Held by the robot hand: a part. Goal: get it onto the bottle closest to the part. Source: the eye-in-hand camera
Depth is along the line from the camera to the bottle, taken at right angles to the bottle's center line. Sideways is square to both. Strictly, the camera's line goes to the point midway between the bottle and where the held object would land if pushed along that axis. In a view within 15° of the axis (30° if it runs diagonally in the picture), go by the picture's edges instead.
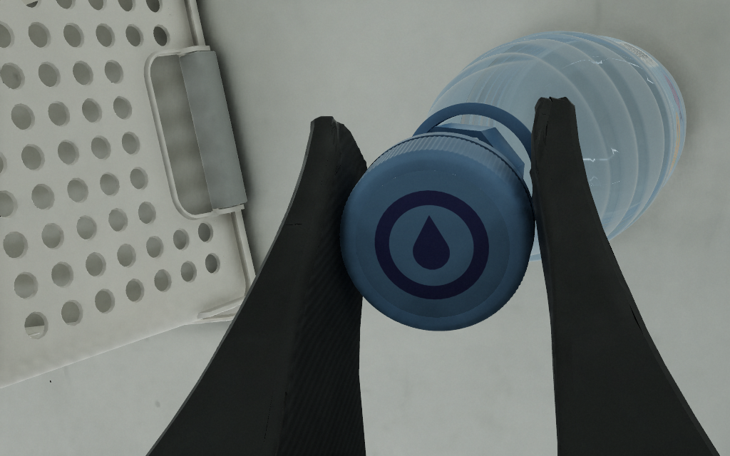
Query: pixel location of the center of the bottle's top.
(452,186)
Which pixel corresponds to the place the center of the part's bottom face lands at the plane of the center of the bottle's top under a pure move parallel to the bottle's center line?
(488,197)
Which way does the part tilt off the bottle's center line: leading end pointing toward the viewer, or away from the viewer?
Away
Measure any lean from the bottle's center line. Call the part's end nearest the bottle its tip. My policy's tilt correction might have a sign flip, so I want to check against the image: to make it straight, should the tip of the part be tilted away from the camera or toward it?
The tip should be tilted toward the camera.
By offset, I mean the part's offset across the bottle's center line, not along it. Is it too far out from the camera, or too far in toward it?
Too far in toward the camera, 6 mm.
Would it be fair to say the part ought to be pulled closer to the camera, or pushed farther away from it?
pushed
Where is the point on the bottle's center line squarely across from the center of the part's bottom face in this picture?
(402,207)
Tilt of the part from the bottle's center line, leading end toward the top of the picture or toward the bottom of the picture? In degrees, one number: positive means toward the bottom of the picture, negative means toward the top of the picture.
-11
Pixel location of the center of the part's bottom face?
(442,220)
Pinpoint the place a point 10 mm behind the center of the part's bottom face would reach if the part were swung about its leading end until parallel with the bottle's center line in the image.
(420,232)
